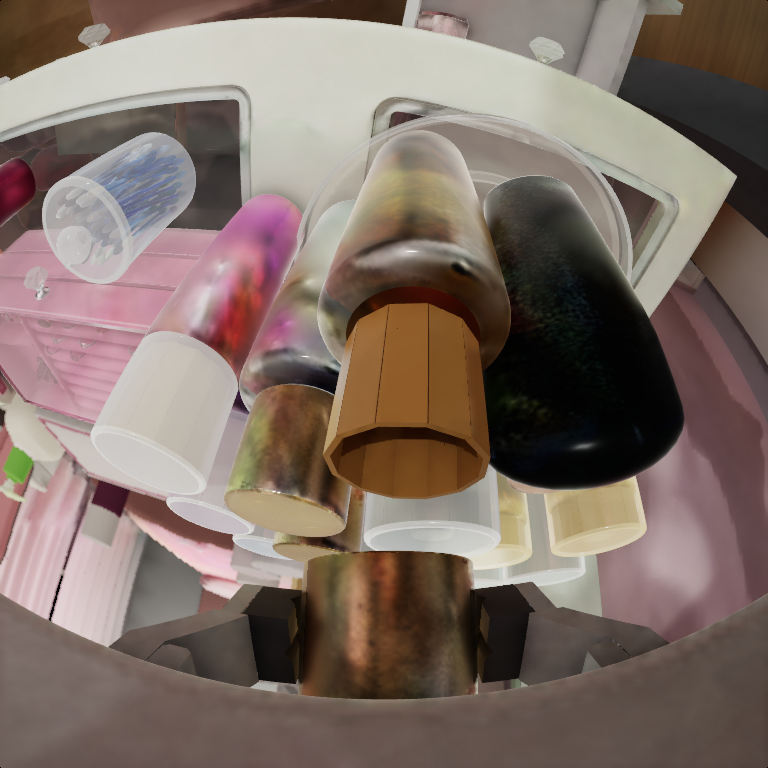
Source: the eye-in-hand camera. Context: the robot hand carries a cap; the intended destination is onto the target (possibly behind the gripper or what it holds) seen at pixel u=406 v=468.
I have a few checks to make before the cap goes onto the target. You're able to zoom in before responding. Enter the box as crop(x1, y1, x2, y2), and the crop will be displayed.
crop(240, 340, 640, 740)
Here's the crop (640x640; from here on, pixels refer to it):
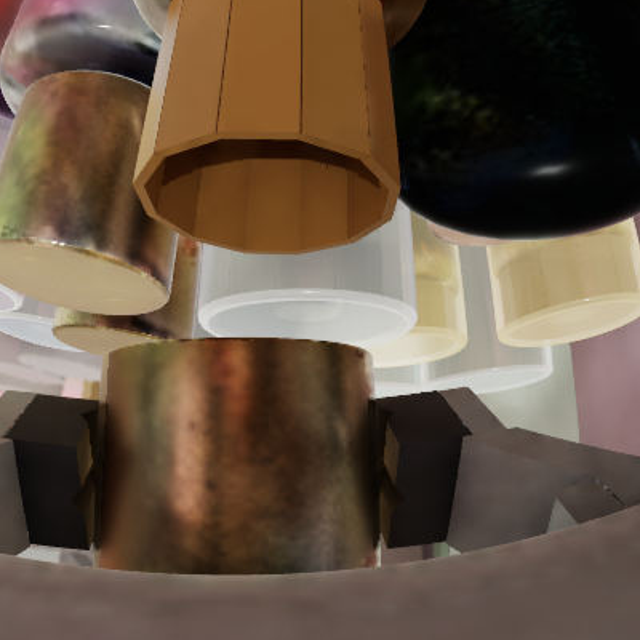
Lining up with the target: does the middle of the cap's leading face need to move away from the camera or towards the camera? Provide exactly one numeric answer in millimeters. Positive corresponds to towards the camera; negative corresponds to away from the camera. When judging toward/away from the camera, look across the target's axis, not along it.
22
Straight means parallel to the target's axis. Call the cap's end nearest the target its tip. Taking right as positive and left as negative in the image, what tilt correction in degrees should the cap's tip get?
4°
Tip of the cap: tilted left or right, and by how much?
Left by 4°
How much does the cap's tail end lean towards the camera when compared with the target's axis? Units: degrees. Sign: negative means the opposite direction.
-1
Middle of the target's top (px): (266, 205)
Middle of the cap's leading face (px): (237, 365)
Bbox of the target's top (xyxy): [133, 132, 398, 255]
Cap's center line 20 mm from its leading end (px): (237, 495)
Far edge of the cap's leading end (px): (237, 384)
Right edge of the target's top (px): (398, 210)
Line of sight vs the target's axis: 63°
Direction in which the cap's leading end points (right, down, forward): [0.00, -0.78, 0.62]
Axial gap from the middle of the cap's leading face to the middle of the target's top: 17 mm
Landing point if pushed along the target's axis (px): (244, 265)
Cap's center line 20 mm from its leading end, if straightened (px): (227, 495)
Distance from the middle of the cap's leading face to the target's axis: 22 mm
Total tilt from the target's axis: 4°
